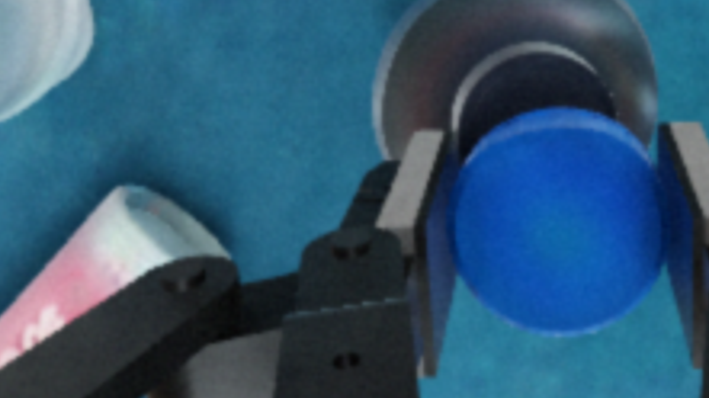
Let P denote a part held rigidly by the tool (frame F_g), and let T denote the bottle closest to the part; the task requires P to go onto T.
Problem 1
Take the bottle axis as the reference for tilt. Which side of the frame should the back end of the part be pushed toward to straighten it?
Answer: Right
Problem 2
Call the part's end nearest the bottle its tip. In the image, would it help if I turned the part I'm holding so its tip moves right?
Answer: No
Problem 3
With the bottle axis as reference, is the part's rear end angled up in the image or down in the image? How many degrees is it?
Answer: 1 deg down
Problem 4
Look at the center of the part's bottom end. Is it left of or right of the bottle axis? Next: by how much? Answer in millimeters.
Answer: 2.7 mm right
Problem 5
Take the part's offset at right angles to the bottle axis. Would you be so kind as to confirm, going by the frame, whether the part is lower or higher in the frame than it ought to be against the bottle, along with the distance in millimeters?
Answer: Lower, 11.1 mm
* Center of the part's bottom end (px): x=558, y=204
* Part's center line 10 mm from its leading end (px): x=559, y=222
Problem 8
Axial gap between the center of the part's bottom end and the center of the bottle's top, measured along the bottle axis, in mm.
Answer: Hard to tell from nearly end-on: about 0 to 7 mm. A look from the side would help.
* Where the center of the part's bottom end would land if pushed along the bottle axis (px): x=556, y=201
